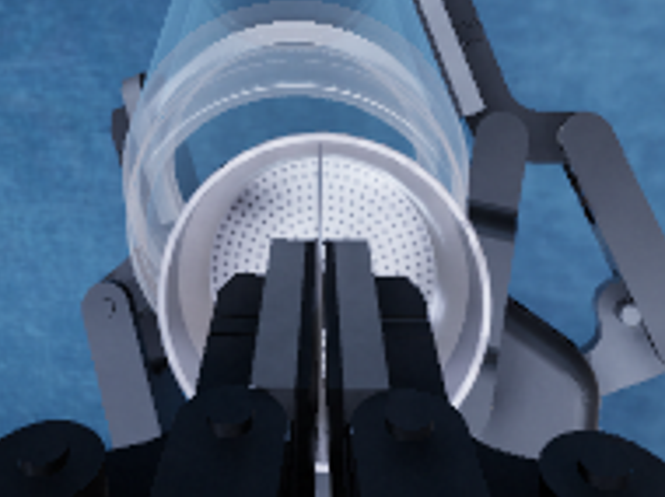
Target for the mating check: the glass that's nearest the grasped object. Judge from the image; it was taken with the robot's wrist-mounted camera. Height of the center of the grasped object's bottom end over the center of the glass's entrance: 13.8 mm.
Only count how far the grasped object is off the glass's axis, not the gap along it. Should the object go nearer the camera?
No
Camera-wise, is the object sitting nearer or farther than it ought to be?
nearer
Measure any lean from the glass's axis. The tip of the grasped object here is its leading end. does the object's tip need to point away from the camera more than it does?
no
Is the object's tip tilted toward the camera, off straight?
No.
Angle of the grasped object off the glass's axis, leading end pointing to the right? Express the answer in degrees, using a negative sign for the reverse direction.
1
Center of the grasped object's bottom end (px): (321, 271)
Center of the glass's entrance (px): (295, 238)
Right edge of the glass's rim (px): (450, 233)
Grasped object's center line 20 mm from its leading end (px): (323, 313)
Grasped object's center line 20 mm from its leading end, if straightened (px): (327, 350)
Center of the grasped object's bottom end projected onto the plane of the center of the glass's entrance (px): (318, 227)
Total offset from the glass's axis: 5 mm
